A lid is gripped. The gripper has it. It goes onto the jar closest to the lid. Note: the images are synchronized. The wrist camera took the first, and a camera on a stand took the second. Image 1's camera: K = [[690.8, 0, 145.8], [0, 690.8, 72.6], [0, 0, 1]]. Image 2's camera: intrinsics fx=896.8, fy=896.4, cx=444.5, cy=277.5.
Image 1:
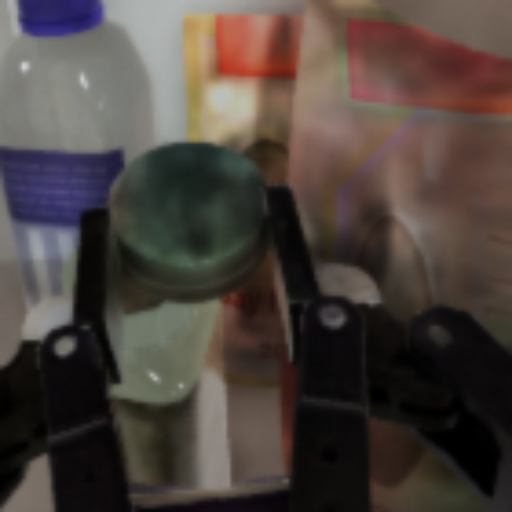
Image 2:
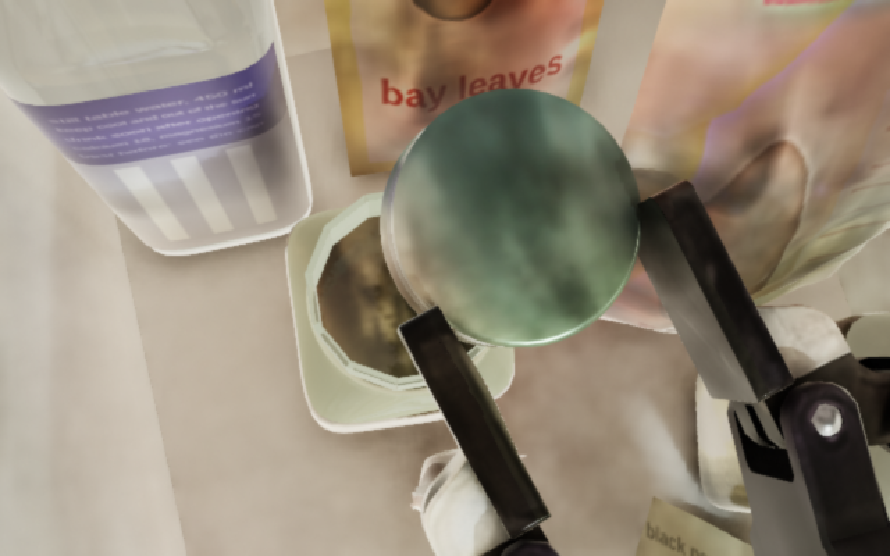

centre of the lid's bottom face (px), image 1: x=190, y=234
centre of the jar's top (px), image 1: x=127, y=269
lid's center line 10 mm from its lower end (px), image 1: x=187, y=210
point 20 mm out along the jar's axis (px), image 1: x=119, y=212
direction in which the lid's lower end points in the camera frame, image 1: [0.10, 0.79, 0.60]
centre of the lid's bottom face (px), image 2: x=498, y=225
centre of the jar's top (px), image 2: x=406, y=284
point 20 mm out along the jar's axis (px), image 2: x=411, y=261
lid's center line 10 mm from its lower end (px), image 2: x=511, y=221
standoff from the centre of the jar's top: 10.1 mm
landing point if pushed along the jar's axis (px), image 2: x=491, y=239
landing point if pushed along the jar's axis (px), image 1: x=192, y=262
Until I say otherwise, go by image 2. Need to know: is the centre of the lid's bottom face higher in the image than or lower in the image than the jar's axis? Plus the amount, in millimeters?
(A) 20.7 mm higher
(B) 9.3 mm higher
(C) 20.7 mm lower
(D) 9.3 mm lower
B
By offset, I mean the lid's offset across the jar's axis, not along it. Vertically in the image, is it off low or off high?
High
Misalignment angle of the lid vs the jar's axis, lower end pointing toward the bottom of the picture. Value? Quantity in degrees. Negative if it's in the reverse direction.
-11
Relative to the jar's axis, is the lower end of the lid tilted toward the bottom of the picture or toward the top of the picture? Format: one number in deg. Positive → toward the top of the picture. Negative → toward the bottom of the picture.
11
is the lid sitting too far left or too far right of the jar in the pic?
too far right
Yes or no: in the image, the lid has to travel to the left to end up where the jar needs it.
Yes
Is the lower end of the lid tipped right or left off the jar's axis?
left
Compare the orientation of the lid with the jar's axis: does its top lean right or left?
right
